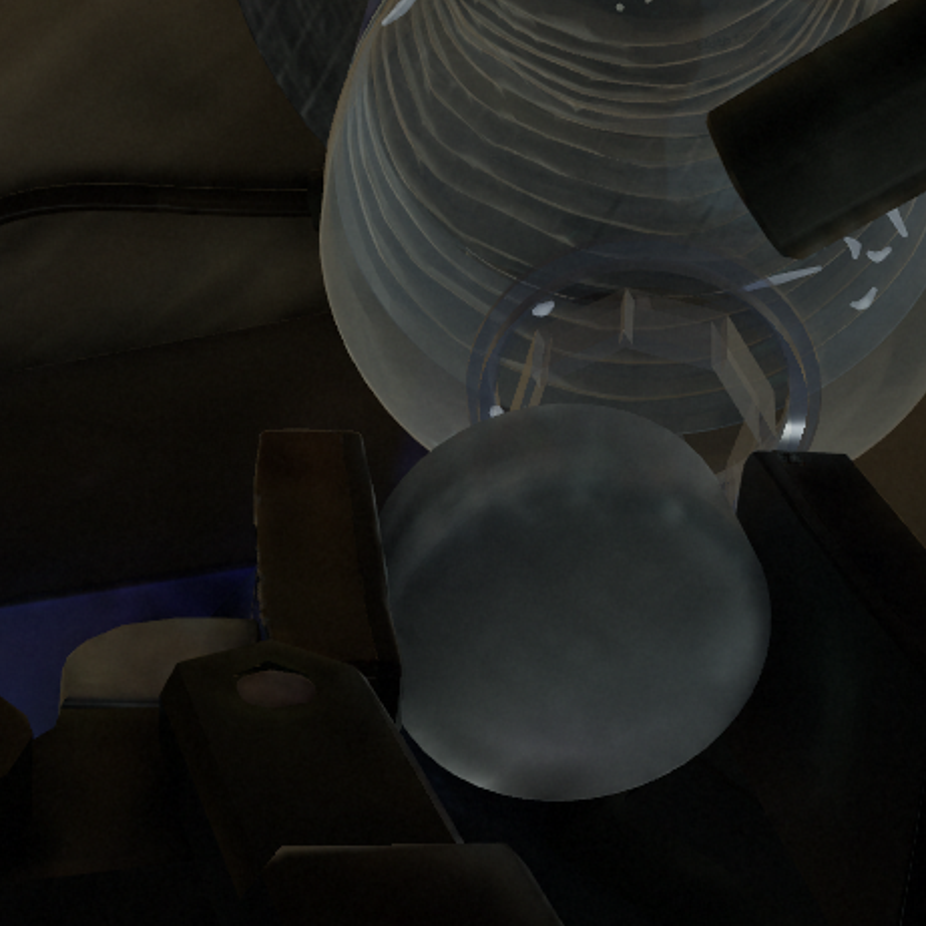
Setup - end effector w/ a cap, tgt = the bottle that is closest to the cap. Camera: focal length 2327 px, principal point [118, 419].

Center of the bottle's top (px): [636, 448]
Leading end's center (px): [548, 566]
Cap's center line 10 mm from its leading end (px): [572, 650]
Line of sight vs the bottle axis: 31 deg
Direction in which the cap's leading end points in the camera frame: [0.00, -0.51, 0.86]

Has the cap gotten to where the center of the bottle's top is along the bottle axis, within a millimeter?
No
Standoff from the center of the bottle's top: 27.7 mm
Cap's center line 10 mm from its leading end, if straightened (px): [540, 648]
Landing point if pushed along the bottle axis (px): [567, 378]

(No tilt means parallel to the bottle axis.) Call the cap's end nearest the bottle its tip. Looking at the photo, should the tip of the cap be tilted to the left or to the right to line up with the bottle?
To the right.

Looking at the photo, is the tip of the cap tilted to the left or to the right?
To the left.

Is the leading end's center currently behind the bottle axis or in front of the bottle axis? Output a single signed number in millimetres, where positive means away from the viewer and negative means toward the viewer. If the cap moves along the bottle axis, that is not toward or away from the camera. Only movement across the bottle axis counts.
-6.1

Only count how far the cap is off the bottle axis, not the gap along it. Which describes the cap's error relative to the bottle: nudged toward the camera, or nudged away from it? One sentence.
It's nudged toward the camera.
